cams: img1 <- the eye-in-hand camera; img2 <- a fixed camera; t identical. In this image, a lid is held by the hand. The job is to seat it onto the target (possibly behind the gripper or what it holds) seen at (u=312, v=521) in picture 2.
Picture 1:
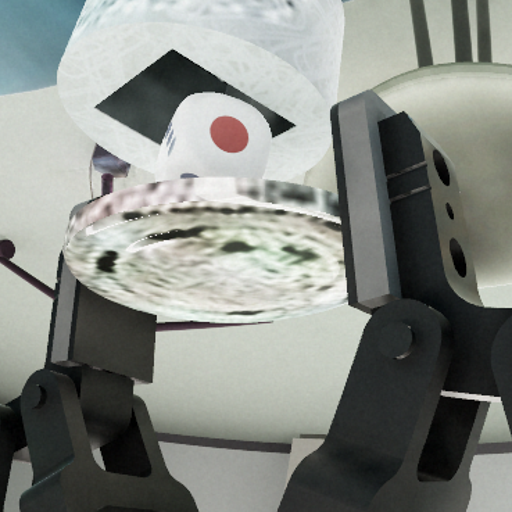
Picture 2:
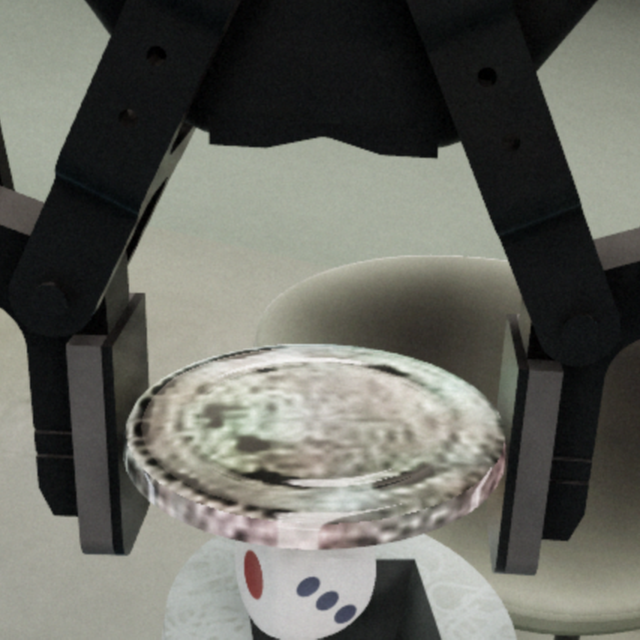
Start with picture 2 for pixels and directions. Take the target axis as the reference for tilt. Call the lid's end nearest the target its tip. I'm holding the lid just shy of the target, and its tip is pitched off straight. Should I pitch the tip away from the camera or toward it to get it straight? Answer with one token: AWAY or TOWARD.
AWAY
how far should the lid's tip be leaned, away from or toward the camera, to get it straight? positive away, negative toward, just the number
+5.3°
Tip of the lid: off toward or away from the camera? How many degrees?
Toward, 5.3°
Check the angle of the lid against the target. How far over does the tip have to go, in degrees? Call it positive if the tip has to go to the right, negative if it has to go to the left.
-7.8°
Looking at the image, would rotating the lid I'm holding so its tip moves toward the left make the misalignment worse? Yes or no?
No
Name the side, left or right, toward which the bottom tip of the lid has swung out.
right
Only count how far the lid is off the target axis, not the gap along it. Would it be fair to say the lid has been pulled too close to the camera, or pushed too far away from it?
pushed
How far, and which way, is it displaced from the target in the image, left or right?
1.5 mm left
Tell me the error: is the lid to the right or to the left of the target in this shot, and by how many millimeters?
To the left, 1.5 millimeters
